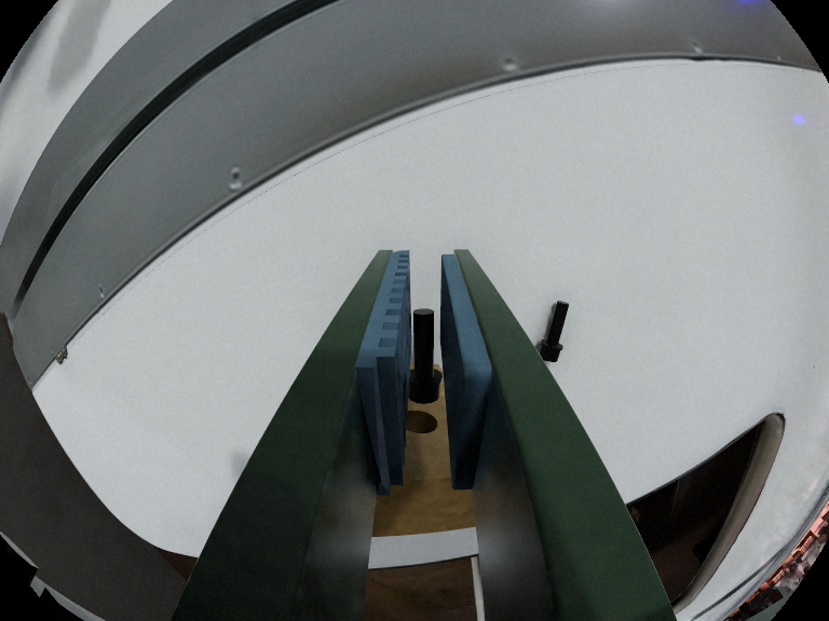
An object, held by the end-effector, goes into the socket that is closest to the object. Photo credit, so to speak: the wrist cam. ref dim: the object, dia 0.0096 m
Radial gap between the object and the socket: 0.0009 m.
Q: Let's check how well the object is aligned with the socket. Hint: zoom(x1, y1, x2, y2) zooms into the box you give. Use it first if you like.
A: zoom(300, 220, 520, 440)
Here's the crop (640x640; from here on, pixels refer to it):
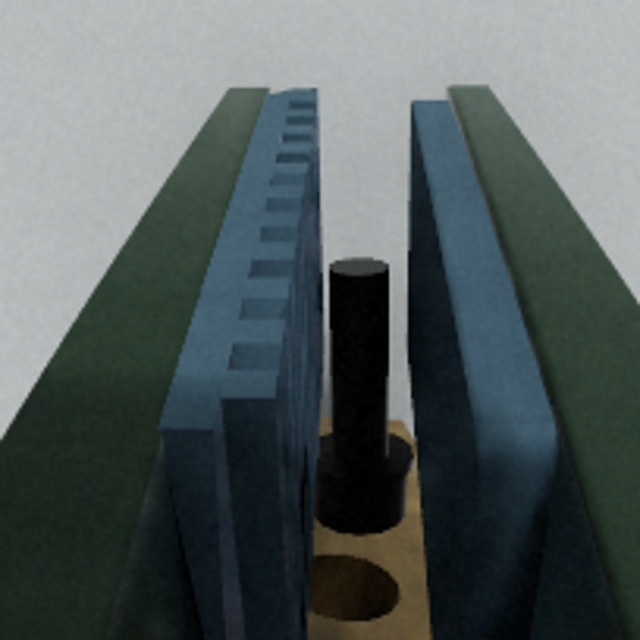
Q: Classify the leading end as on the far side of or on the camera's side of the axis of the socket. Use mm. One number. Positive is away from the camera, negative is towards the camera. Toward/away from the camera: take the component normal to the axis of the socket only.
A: -2.6
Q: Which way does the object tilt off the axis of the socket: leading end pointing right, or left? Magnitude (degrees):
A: Right, 9°
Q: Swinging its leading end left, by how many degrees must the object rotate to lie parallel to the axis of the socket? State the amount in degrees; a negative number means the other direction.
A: 9
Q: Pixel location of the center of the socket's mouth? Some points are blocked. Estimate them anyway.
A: (344, 586)
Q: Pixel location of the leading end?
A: (359, 510)
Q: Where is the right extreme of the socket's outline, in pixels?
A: (401, 596)
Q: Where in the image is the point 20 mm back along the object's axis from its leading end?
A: (359, 301)
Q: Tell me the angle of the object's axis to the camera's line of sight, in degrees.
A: 59°
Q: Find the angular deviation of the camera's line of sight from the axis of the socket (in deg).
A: 54°
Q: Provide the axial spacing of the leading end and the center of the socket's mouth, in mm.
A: 10.4 mm
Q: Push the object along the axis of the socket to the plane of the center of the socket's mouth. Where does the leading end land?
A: (342, 601)
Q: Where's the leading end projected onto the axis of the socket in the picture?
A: (360, 496)
